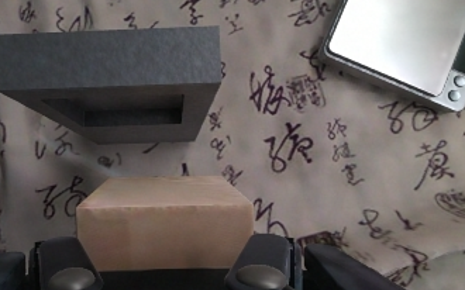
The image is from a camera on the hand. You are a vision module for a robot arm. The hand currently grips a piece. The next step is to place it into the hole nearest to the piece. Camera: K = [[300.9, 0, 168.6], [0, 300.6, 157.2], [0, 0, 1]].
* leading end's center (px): (164, 187)
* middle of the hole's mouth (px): (123, 113)
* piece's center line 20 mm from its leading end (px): (165, 232)
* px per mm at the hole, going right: 1.9

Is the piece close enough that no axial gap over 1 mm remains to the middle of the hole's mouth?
no
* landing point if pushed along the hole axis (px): (162, 99)

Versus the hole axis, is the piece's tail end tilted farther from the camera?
yes

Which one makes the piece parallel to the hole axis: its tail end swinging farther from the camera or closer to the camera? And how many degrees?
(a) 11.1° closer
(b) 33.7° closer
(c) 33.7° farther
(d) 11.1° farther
a

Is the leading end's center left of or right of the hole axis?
right

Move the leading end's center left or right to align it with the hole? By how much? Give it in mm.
18 mm left

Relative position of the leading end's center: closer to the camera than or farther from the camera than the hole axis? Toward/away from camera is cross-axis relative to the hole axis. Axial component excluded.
closer

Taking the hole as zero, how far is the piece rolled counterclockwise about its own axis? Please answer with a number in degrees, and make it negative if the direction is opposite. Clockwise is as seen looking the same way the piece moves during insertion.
-1.5
